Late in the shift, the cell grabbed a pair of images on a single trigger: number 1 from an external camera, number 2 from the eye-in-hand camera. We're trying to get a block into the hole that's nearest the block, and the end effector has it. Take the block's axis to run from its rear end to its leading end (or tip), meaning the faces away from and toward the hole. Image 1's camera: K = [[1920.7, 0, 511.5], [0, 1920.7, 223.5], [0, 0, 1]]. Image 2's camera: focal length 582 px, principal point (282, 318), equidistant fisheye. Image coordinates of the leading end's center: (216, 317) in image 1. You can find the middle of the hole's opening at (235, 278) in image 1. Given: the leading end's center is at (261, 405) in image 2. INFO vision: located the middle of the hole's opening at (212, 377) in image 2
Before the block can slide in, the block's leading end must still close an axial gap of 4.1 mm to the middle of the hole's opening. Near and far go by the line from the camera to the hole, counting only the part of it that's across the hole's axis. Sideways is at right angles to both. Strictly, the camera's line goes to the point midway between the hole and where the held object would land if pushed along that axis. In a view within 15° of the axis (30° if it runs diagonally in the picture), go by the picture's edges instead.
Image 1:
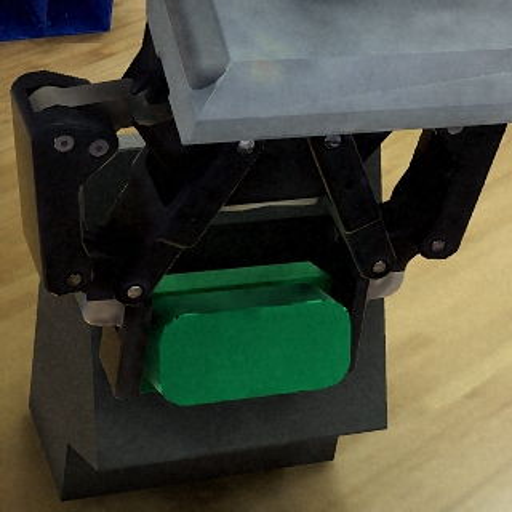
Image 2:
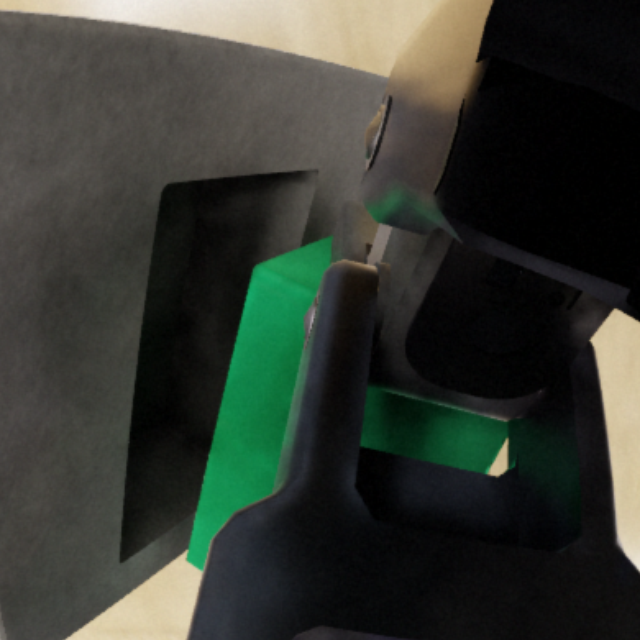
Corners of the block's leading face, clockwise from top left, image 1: (116, 279), (310, 261), (310, 354), (119, 376)
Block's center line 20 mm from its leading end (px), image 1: (236, 334)
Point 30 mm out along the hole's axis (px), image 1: (268, 295)
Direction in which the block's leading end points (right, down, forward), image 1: [-0.44, -0.22, 0.87]
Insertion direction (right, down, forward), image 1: [-0.46, -0.14, 0.88]
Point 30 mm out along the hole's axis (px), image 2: (371, 473)
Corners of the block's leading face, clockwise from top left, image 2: (252, 264), (345, 229), (266, 485), (184, 562)
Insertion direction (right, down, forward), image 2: [-0.80, -0.42, 0.43]
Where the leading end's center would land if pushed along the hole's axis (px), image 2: (243, 394)
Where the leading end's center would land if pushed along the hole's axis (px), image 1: (212, 315)
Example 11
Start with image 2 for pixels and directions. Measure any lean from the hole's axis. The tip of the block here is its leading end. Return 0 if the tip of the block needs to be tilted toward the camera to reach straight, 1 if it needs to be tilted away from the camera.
1
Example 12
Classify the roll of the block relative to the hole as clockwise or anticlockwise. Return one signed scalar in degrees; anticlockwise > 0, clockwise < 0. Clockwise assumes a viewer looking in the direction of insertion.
-0.2
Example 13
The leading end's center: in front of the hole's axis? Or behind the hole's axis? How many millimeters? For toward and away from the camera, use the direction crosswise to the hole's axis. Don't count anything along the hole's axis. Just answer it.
14 mm behind
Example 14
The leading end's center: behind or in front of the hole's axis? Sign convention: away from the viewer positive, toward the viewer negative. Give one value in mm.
14
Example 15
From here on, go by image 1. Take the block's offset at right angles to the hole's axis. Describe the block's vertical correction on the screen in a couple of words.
Move it up
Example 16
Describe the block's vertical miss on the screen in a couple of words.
Too far down
